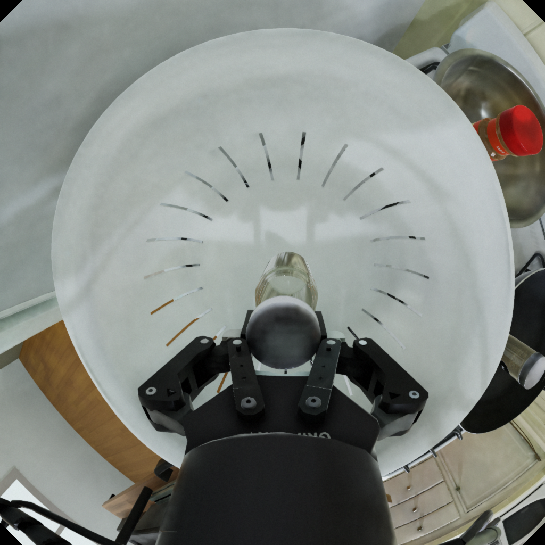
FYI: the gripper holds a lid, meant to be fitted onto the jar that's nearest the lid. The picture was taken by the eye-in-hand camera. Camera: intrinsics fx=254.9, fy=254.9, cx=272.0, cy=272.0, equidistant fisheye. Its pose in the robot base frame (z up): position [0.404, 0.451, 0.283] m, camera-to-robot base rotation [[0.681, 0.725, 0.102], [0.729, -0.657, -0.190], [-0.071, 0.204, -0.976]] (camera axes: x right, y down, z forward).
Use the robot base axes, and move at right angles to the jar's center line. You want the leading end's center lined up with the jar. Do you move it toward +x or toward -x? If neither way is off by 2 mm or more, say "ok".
-x
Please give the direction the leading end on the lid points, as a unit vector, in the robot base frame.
[0.01, -0.02, -1.00]
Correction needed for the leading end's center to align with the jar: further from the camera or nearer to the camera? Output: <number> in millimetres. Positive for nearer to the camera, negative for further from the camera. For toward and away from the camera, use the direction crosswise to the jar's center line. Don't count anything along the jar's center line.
16.2
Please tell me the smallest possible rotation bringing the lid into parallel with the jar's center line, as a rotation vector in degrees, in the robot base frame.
[1, 1, 0]
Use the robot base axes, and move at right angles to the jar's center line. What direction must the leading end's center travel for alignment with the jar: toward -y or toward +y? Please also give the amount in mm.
11.8 mm +y
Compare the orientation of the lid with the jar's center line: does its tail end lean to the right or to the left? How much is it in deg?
0°
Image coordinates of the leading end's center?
[283, 329]
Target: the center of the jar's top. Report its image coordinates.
[285, 303]
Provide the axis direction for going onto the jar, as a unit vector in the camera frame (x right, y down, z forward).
[0.07, -0.20, 0.98]
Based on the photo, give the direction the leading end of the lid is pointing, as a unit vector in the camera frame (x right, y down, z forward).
[0.06, -0.18, 0.98]
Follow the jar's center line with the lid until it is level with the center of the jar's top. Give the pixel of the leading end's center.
[283, 326]
